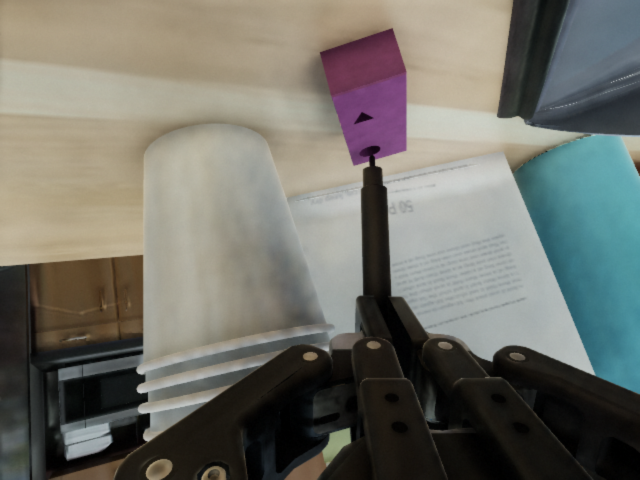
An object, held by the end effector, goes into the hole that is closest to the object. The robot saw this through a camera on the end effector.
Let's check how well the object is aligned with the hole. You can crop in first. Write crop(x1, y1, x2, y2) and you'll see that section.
crop(340, 120, 440, 220)
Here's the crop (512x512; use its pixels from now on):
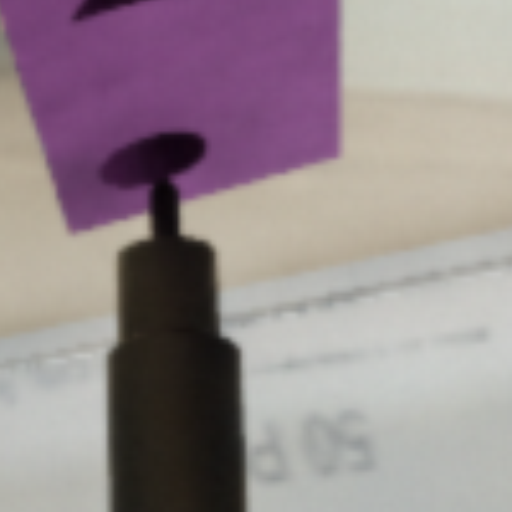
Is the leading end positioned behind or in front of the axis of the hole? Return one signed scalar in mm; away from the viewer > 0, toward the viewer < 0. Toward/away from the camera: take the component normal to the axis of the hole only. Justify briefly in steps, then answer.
Leading end at (163, 180), hole at (153, 160)
Gap along the axis ≈ 2.9 mm
Pushed straight in, it lands at (155, 149)
Its miss has a component of 9.8 px toward the viewer
Scale that way ≈ 4.98 px/mm
Offset = 9.8 / 4.98 = 2.0 mm
Answer: -2.0
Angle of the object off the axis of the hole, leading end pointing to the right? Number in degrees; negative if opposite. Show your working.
Leading end at (163, 180)
20 mm back along its center line: (171, 404)
If it were straight, that would be at (223, 397)
The difference has a component of 52.4 px to the left
At about 12.35 px/mm, that's 52.4 / 12.35 = 4.2 mm
Its tail end leans asin(4.2 / 20) = 12° that way, so its leading end points to the right
Answer: +12
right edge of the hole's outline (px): (207, 143)
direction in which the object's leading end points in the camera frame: [0.00, -0.97, 0.25]
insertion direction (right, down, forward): [-0.22, -0.94, 0.26]
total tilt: 12 degrees
